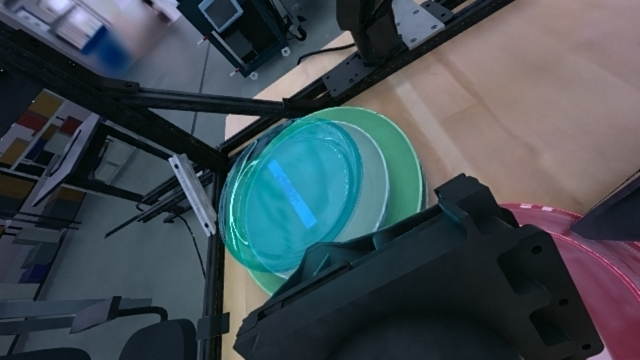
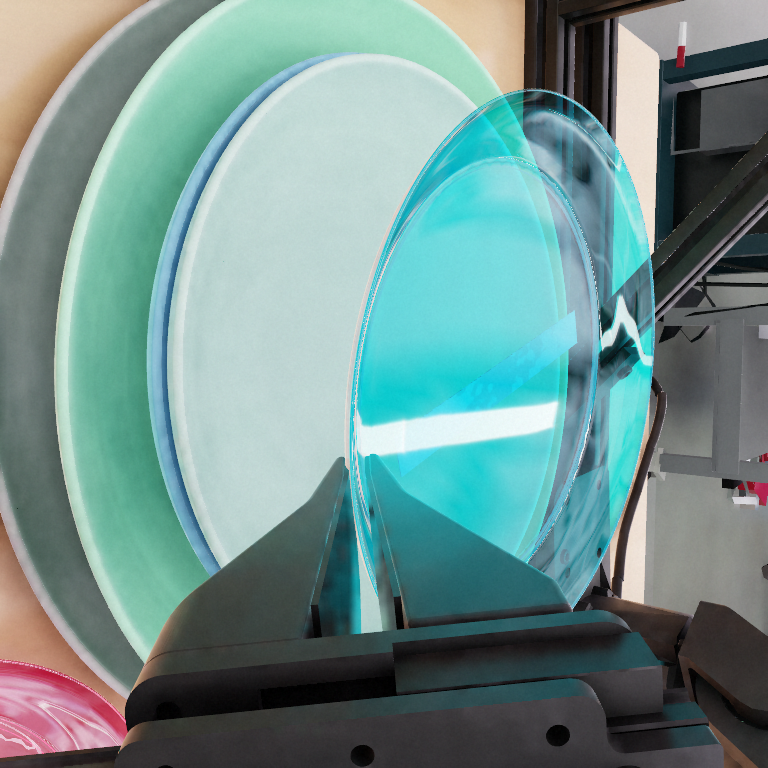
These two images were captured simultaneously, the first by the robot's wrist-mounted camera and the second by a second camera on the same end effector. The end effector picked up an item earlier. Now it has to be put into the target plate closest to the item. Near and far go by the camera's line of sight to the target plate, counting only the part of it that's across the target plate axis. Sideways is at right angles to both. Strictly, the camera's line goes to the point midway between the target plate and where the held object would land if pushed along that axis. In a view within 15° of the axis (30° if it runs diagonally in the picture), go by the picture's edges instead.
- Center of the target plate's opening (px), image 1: (304, 190)
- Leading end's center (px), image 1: (289, 189)
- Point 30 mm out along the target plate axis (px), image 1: (290, 181)
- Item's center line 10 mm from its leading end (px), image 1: (284, 185)
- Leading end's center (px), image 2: (497, 383)
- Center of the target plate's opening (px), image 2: (418, 361)
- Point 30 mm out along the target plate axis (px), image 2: (494, 363)
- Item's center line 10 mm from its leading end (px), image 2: (528, 388)
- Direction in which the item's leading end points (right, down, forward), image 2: [-0.77, -0.12, 0.63]
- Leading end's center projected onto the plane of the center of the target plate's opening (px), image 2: (384, 378)
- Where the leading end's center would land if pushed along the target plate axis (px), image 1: (311, 202)
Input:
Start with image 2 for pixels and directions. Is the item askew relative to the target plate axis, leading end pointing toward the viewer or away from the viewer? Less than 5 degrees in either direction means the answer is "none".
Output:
none
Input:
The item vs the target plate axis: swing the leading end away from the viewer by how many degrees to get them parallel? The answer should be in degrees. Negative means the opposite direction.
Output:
0
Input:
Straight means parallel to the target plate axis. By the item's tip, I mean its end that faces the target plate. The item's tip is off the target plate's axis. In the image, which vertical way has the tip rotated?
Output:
Up
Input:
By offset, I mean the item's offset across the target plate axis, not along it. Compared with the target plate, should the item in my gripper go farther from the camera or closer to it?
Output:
It should go farther from the camera.
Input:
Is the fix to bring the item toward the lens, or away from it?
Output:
Away from the lens, 17.9 mm.
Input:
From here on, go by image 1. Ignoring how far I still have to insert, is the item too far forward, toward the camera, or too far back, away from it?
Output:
It's too far forward.
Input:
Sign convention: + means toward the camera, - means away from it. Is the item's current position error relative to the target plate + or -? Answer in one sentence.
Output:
The error is +.
